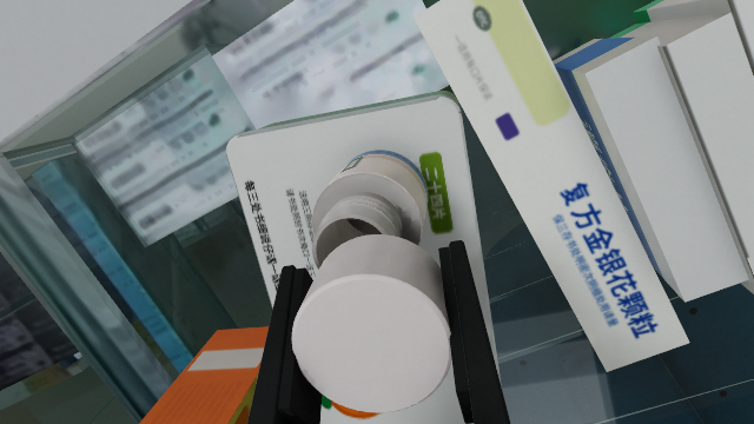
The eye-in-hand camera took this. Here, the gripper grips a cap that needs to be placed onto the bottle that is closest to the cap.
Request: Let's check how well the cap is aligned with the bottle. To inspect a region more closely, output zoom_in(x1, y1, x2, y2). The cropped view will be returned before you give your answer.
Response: zoom_in(270, 134, 560, 424)
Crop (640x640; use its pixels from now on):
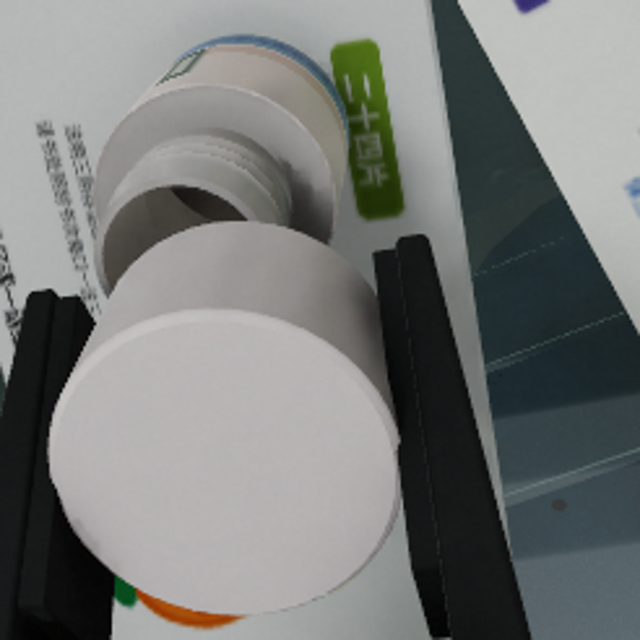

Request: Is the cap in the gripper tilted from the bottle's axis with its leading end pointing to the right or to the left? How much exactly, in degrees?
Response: 3° left

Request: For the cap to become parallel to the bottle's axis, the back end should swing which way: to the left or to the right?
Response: Left

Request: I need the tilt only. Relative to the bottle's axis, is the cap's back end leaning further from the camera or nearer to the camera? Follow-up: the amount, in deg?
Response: 1° nearer

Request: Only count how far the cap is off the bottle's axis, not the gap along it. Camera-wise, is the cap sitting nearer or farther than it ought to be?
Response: farther

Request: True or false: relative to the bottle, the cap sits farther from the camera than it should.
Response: True

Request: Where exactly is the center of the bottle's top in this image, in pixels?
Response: [182, 263]

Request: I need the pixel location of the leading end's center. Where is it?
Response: [245, 358]

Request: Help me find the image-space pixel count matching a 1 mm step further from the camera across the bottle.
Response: 6.4

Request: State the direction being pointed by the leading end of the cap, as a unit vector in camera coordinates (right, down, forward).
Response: [0.10, -0.32, 0.94]

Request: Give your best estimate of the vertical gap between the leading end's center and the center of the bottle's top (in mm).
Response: 8.0

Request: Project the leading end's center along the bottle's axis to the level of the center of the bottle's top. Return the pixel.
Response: [253, 330]
